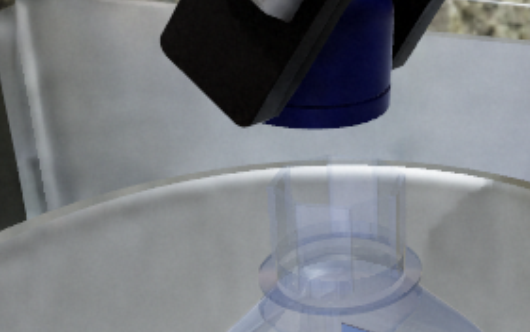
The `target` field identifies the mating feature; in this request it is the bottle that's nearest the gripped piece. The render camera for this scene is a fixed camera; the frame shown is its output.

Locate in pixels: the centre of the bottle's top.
x=337, y=179
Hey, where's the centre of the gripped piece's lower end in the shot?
x=306, y=97
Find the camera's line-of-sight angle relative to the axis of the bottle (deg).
65°
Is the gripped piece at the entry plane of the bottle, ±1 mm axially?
No
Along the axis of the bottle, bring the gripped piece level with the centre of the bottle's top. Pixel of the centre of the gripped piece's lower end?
x=309, y=165
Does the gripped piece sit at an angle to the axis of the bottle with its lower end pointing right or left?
Left
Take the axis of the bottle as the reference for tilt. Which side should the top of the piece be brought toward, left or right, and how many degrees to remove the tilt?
Left, 3°
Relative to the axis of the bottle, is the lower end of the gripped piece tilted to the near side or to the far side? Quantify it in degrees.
Far side, 1°
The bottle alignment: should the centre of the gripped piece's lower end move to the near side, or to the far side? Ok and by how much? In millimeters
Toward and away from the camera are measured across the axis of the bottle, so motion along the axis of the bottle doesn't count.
Near side, 7.5 mm
